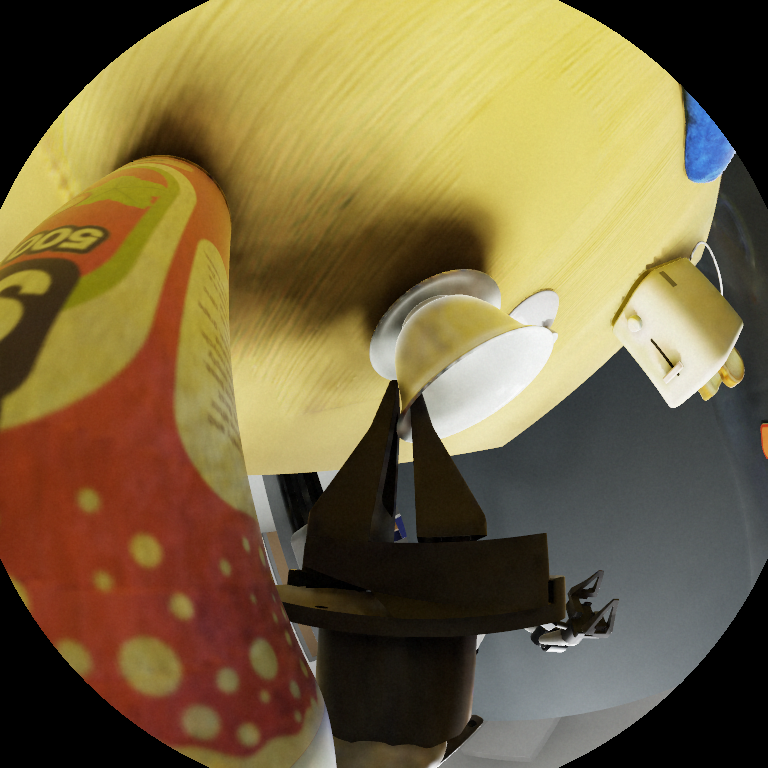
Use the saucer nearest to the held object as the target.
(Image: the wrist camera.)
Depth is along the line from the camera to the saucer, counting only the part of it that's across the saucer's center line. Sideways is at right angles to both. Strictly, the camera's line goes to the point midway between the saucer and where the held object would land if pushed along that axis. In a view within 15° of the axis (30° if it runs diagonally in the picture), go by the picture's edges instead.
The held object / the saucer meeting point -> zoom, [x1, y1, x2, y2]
[250, 180, 550, 480]
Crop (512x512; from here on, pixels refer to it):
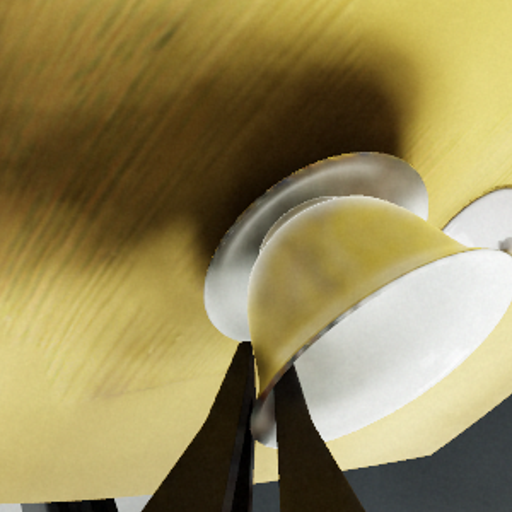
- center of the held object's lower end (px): [308, 239]
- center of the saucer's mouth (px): [326, 261]
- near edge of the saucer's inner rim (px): [277, 195]
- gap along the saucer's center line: 0 mm
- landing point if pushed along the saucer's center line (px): [308, 238]
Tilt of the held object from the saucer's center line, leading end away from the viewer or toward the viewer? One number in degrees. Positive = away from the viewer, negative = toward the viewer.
-1
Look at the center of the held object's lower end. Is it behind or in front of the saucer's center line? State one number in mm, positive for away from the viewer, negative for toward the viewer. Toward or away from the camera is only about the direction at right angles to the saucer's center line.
-17
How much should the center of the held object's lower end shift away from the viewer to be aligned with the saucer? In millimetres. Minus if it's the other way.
17
